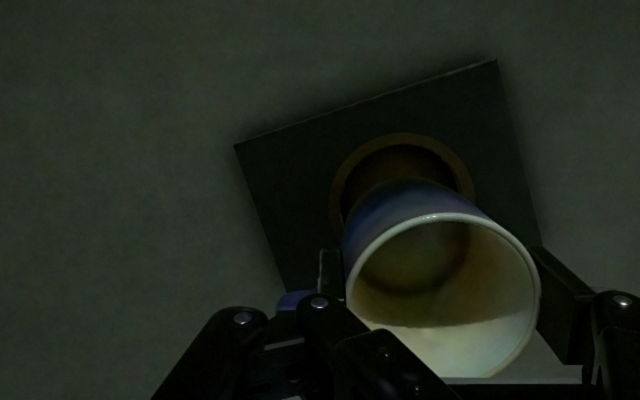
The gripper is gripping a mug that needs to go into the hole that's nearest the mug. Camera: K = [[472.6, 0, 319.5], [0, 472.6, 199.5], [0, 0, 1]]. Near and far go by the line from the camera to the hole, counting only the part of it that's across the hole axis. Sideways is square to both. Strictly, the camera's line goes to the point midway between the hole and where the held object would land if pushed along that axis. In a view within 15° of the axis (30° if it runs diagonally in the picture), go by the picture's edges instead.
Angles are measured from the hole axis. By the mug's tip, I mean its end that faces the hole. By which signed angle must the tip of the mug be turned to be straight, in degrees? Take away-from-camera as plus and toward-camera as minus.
+5°
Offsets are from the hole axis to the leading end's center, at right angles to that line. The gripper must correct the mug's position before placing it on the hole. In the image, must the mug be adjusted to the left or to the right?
To the right
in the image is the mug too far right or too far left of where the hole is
too far left
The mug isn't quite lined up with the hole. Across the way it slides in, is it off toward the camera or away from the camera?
away
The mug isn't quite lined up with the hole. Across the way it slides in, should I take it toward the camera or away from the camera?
toward
